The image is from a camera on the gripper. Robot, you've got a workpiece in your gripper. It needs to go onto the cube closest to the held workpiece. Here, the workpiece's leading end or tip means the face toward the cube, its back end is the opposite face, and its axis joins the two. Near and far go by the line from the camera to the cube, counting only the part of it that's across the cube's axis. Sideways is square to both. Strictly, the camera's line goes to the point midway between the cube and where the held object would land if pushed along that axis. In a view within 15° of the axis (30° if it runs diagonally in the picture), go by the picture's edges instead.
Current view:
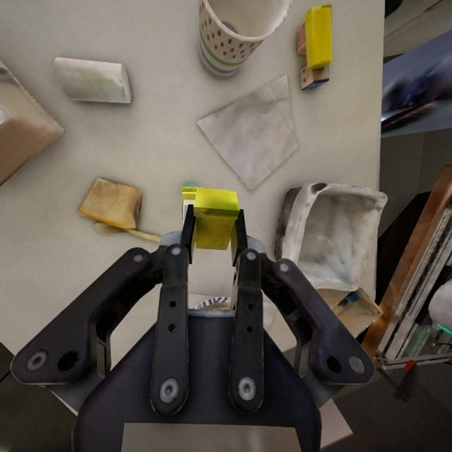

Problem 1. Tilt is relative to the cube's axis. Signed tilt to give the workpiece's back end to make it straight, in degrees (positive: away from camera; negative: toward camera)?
-13°
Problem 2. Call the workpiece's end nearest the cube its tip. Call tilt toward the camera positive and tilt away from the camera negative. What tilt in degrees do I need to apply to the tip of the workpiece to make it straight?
-13°
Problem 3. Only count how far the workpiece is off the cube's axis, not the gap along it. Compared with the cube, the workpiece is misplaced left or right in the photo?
Right
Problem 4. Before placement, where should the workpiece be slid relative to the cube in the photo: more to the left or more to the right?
It should be slid more to the left.
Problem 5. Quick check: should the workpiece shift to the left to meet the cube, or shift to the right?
It should shift to the left.
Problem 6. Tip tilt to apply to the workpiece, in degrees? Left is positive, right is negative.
+16°
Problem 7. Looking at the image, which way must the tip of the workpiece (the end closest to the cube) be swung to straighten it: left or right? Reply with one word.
left
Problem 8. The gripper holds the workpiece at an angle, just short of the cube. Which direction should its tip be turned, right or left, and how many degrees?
Left, 16 degrees
